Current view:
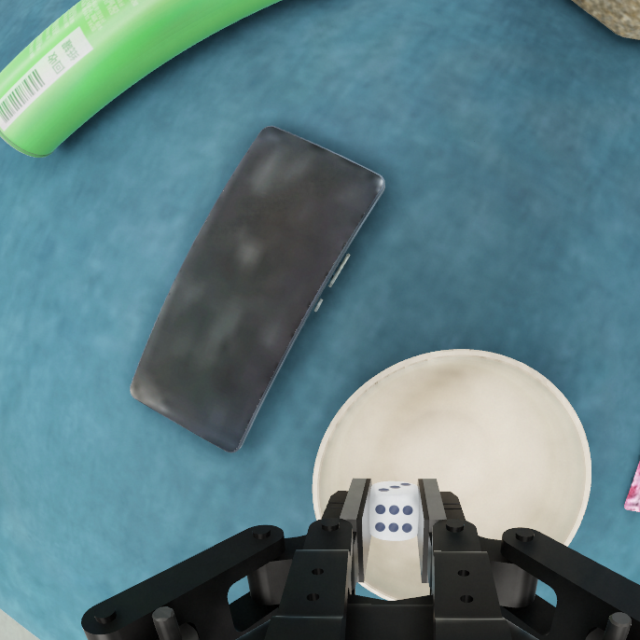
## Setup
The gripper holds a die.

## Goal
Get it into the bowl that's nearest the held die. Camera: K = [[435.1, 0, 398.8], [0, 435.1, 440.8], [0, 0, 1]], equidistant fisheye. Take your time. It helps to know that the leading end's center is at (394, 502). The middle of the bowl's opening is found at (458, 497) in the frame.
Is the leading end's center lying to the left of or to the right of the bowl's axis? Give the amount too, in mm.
25 mm left

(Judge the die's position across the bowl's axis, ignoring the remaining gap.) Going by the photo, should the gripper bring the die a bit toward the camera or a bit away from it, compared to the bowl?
A bit away from the camera, 6 mm.

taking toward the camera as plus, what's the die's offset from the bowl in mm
+6 mm

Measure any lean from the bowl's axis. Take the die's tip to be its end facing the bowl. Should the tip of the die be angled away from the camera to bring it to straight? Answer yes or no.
no

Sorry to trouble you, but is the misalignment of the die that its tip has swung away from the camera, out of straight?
Yes
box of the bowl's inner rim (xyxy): [319, 356, 586, 607]
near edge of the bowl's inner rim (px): (430, 359)
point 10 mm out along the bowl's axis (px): (462, 507)
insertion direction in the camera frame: [-0.03, -0.28, 0.96]
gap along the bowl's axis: 4 mm
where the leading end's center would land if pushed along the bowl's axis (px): (393, 498)
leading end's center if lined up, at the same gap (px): (460, 501)
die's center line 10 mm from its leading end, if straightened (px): (394, 513)
